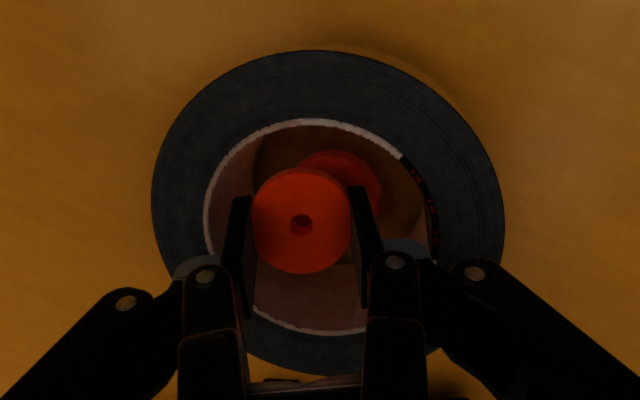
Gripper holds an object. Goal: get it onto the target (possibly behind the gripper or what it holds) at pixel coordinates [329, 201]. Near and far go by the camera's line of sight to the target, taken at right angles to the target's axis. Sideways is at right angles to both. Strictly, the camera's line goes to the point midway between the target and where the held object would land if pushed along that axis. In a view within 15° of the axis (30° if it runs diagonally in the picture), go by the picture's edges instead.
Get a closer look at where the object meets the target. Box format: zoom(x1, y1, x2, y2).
zoom(210, 70, 450, 310)
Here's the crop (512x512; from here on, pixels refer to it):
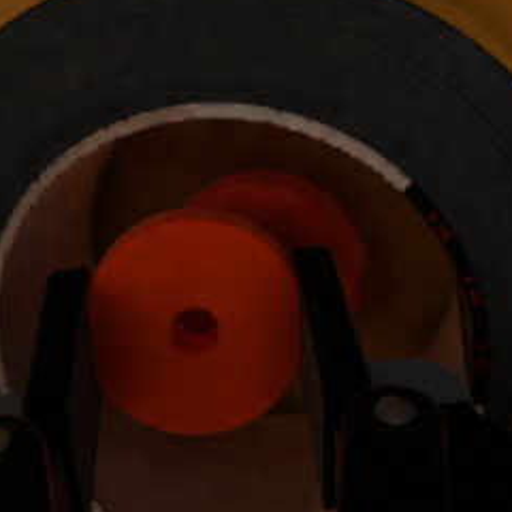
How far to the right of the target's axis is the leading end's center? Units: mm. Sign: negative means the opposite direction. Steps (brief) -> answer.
Leading end at (196, 312), target at (255, 279)
Gap along the axis ≈ 16.4 mm
Pushed straight on, it lands at (215, 276)
Its miss has a component of 38.0 px to the left
Scale that way ≈ 5.49 px/mm
Offset = 38.0 / 5.49 = 6.9 mm
Answer: -6.9
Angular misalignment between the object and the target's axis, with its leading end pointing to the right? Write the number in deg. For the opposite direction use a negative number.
-8
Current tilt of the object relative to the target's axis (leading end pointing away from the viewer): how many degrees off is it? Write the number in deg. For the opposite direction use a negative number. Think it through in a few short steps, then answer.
Leading end at (196, 312)
10 mm back along its center line: (195, 331)
If it were straight, that would be at (182, 337)
The difference has a component of 10.0 px toward the viewer
At about 5.63 px/mm, that's 10.0 / 5.63 = 1.8 mm
Its back end leans asin(1.8 / 10) = 10° that way, so its leading end points away from the viewer
Answer: 10
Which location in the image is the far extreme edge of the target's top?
(217, 358)
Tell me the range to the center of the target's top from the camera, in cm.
17.2 cm
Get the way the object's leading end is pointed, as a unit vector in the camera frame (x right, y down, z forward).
[-0.03, -0.27, 0.96]
